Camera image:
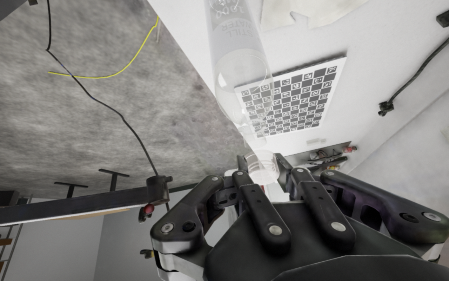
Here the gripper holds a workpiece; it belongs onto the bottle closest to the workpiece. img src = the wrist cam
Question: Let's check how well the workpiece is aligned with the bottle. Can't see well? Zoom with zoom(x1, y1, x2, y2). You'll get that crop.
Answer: zoom(210, 80, 320, 190)
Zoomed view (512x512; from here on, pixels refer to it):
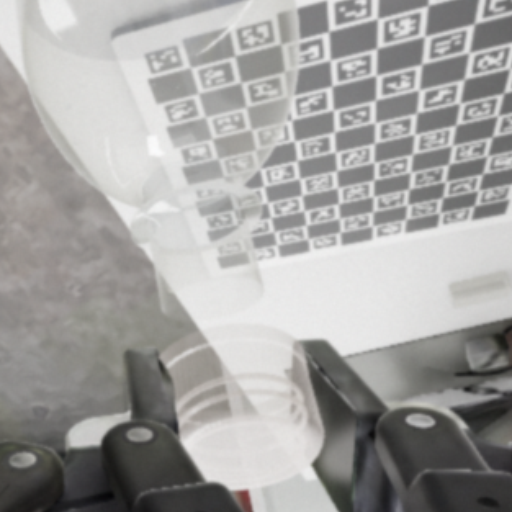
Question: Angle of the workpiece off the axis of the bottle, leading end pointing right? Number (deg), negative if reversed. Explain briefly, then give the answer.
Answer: Leading end at (227, 370)
10 mm back along its center line: (236, 412)
If it were straight, that would be at (238, 417)
The difference has a component of 0.9 px left
At about 5.15 px/mm, that's 0.9 / 5.15 = 0.2 mm
Its rear end leans asin(0.2 / 10) = 1° that way, so its leading end points right
So: +1
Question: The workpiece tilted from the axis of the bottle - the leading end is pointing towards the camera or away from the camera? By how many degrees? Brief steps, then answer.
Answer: If it were straight, the workpiece would be seen about 72° from end-on
It's seen about 56° from end-on
Its rear end leans 72 - 56 = 16° towards the camera, so its leading end points away from the camera
So: 16° away
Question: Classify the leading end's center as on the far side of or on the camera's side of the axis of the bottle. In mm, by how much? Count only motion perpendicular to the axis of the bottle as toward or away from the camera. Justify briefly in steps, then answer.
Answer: Leading end at (227, 370), bottle at (197, 228)
Gap along the axis ≈ 38.9 mm
Pushed straight on, it lands at (192, 207)
Its miss has a component of 22.2 px towards the camera
Scale that way ≈ 2.07 px/mm
Offset = 22.2 / 2.07 = 10.7 mm
So: 10.7 mm to the camera's side
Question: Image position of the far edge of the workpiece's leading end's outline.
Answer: (236, 409)
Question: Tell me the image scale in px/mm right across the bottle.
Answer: 4.3
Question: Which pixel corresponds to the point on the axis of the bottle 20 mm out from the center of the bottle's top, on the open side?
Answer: (214, 305)
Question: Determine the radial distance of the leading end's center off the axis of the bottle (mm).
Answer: 10.8
